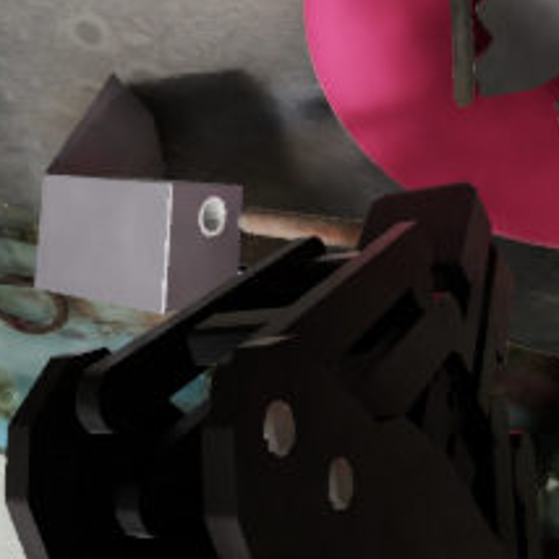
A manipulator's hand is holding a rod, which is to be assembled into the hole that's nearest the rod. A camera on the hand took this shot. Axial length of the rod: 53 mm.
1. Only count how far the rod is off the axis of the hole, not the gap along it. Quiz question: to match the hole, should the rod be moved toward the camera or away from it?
Toward it
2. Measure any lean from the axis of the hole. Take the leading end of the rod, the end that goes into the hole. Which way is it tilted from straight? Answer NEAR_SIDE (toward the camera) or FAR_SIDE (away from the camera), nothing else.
FAR_SIDE
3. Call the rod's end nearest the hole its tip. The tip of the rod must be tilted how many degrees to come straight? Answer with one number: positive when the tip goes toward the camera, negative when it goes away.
+8°
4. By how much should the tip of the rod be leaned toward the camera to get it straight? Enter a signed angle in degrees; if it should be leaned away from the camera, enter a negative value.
8°
